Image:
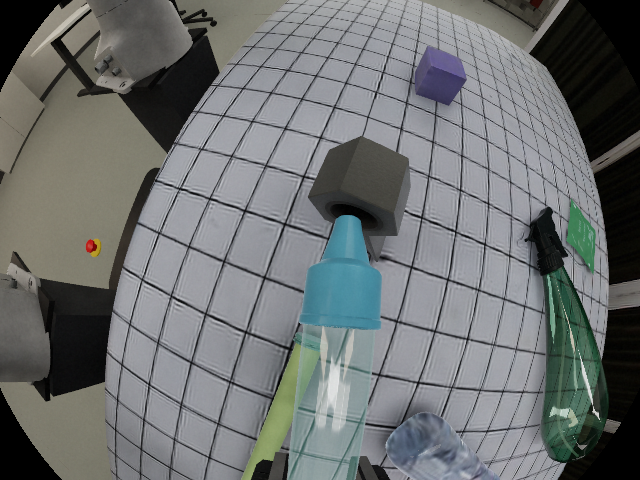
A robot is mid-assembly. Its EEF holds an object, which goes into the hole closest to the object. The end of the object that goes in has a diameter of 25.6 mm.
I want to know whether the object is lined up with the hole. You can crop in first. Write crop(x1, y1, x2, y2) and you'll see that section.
crop(100, 50, 460, 410)
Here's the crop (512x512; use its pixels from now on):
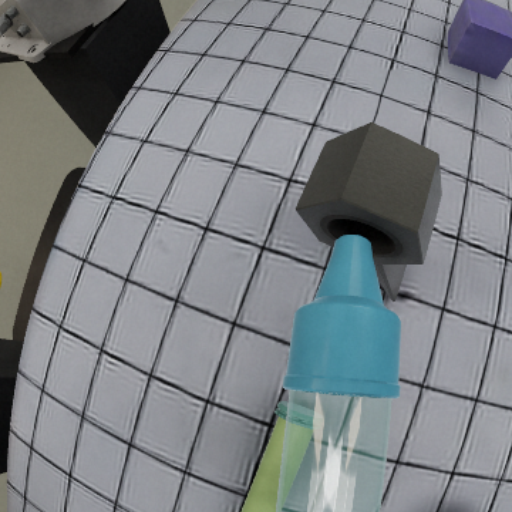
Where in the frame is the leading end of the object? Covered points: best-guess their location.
(353, 241)
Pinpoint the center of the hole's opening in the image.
(360, 237)
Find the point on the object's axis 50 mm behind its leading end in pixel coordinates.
(340, 402)
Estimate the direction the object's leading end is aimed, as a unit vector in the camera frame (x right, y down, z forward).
[0.11, -0.93, 0.36]
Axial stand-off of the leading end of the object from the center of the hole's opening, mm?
9.0 mm
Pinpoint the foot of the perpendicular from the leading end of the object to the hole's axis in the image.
(353, 259)
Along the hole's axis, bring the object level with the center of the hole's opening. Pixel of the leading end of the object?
(361, 217)
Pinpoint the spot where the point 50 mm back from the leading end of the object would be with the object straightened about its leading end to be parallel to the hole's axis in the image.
(295, 391)
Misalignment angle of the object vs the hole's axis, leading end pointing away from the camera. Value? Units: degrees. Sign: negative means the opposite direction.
7
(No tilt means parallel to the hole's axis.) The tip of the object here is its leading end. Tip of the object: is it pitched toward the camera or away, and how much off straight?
Away, 7°
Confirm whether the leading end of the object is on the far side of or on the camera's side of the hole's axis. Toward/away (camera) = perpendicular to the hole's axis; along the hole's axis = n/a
Camera's side
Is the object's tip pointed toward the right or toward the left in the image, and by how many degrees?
Toward the left, 15°
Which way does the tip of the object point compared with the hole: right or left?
Left
